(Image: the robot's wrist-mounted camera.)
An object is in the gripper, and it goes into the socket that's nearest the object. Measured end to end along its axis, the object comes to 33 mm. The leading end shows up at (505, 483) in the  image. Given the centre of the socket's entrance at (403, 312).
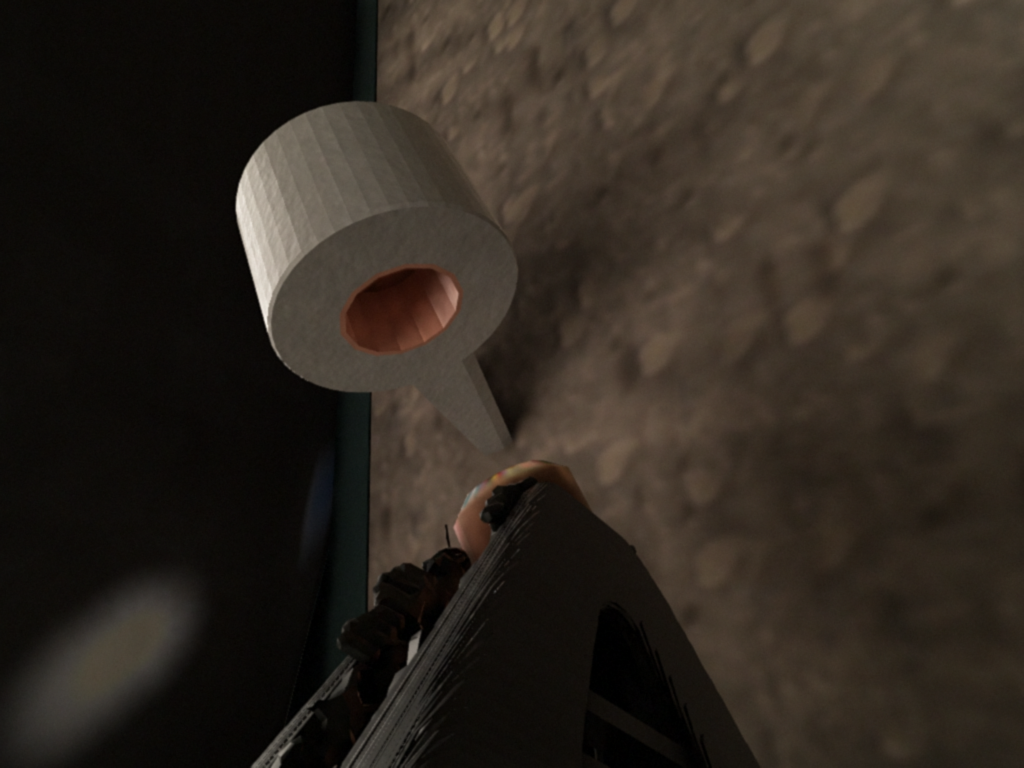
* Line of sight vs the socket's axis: 49°
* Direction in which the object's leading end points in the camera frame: [-0.43, -0.80, 0.42]
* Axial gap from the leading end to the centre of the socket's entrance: 32.7 mm
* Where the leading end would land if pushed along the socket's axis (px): (420, 305)
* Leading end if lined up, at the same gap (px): (484, 493)
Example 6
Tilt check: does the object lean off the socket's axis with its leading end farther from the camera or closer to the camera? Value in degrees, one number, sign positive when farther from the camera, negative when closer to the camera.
-6
